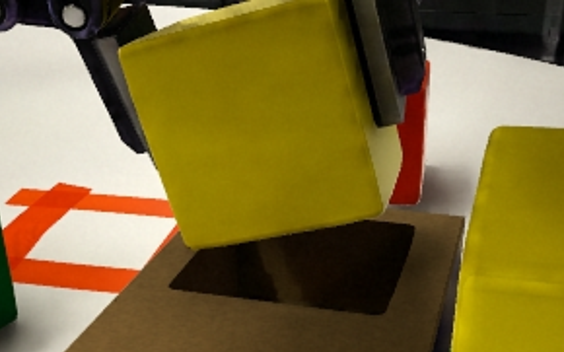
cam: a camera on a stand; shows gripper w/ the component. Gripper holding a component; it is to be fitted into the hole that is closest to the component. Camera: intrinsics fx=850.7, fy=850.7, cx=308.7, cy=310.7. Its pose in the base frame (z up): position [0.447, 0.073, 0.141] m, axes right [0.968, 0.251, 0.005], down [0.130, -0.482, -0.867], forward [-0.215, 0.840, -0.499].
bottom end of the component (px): [303, 203]
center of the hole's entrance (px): [301, 254]
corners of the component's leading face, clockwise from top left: [239, 190], [406, 158], [386, 219], [185, 254]
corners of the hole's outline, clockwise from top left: [236, 205], [418, 225], [385, 317], [165, 288]
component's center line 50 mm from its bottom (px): [250, 5]
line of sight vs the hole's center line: 64°
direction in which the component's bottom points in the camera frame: [0.25, 0.89, 0.39]
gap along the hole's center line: 1.44 cm
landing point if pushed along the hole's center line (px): [302, 253]
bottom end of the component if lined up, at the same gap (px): [301, 204]
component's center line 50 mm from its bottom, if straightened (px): [303, 1]

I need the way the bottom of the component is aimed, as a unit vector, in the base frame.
[0.27, -0.04, -0.96]

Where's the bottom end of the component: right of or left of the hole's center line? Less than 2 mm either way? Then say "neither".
neither

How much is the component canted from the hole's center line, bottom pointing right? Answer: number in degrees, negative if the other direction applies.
14

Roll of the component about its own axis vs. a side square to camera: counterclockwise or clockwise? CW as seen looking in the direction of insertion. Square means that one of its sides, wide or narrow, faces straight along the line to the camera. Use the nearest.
clockwise

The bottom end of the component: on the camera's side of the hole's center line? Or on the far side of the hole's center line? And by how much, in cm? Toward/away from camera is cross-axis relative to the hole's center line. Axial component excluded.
far side, 0.07 cm

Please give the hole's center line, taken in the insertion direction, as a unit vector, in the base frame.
[0.00, 0.00, -1.00]

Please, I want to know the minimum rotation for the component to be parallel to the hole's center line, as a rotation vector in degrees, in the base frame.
[2, 16, 0]

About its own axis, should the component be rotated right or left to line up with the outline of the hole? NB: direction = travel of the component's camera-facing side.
left

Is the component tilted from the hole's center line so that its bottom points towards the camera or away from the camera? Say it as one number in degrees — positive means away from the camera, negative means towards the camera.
-6
